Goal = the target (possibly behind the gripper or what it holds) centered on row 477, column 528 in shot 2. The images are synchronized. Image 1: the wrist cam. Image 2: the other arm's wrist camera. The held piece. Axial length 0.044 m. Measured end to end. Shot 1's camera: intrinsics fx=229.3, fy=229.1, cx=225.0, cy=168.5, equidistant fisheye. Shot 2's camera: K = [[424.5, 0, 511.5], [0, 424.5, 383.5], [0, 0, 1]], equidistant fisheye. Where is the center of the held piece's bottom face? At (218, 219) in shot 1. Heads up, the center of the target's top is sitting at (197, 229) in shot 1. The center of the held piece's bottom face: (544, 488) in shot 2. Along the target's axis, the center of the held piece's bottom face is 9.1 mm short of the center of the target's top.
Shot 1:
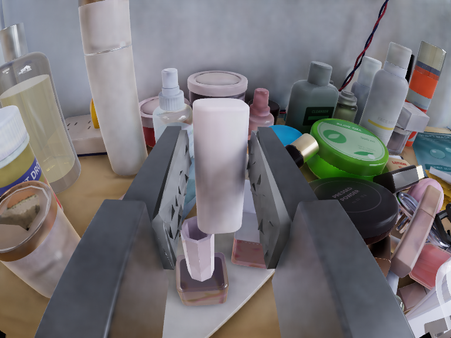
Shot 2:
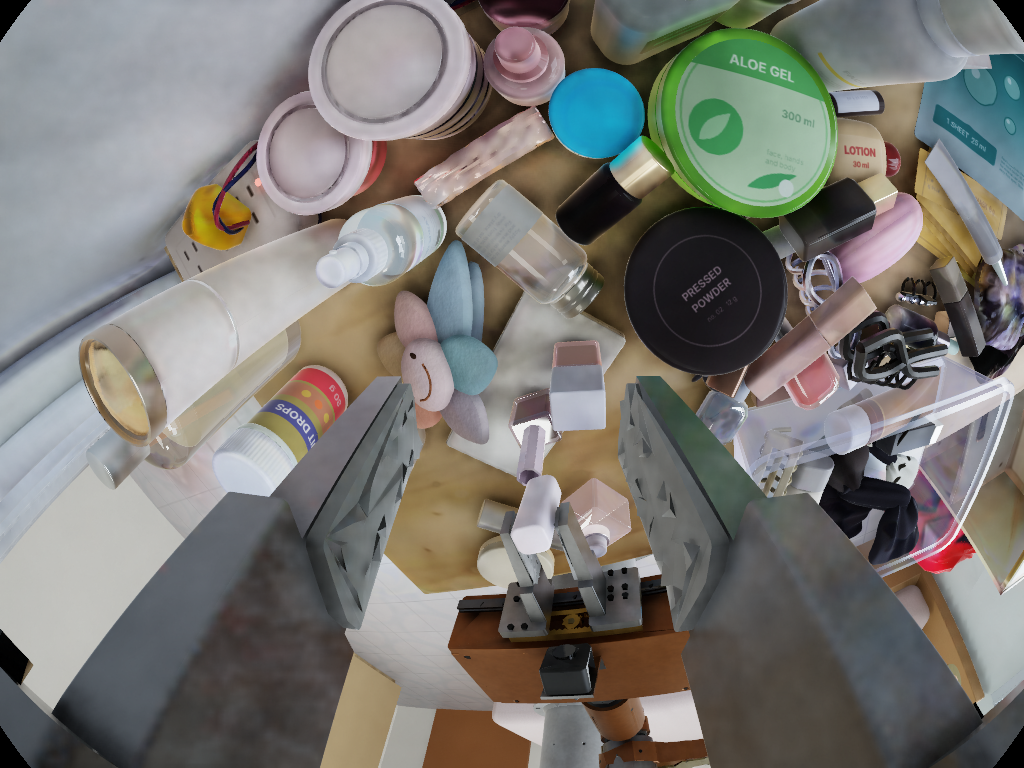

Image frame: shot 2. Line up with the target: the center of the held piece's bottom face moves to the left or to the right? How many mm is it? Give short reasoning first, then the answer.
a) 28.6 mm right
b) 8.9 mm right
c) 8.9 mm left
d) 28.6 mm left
Leading end at (544, 488), target at (528, 477)
Gap along the axis ≈ 9.1 mm
Pushed straight on, it lands at (545, 477)
Its miss has a component of 16.4 px to the right
Scale that way ≈ 1.85 px/mm
Offset = 16.4 / 1.85 = 8.9 mm
Final answer: c

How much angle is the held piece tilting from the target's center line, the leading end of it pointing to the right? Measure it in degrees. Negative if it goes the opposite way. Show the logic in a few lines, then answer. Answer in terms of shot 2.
Leading end at (544, 488)
30 mm back along its center line: (535, 522)
If it were straight, that would be at (539, 532)
The difference has a component of 5.9 px to the left
At about 2.14 px/mm, that's 5.9 / 2.14 = 2.8 mm
Its rear end leans asin(2.8 / 30) = 5° that way, so its leading end points to the right
Final answer: 5

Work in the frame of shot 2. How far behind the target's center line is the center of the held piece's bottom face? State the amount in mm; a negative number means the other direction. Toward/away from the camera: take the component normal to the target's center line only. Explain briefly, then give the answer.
Shot 2: leading end at (544, 488), target at (528, 477)
Shot 1: leading end at (218, 219), target at (197, 229)
Let g be the gap along the axis, d the offset away from shot 2's camera, and s the offset to the right in shot 2
s ≈ 8.9 mm
In shot 2 it looks 4.9 mm out along the axis: 0.68 g + 0.73 d - 0.02 s = 4.9
In shot 1 it looks 2.8 mm out along the axis: 0.58 g - 0.71 d - 0.4 s = 2.8
Solving: g = 9.1 mm, d = -1.5 mm
Final answer: -1.5

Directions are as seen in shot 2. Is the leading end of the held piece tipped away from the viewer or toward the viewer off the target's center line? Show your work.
If it were straight, the held piece would be seen about 44° from end-on
It's seen about 33° from end-on
Its rear end leans 44 - 33 = 11° toward the viewer, so its leading end points away from the viewer
Final answer: away
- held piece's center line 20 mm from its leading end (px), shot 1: (219, 172)
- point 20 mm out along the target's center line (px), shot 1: (194, 195)
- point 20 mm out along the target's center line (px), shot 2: (525, 503)
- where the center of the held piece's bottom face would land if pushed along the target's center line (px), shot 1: (218, 233)

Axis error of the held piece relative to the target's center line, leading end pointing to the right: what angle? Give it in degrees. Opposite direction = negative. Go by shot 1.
0
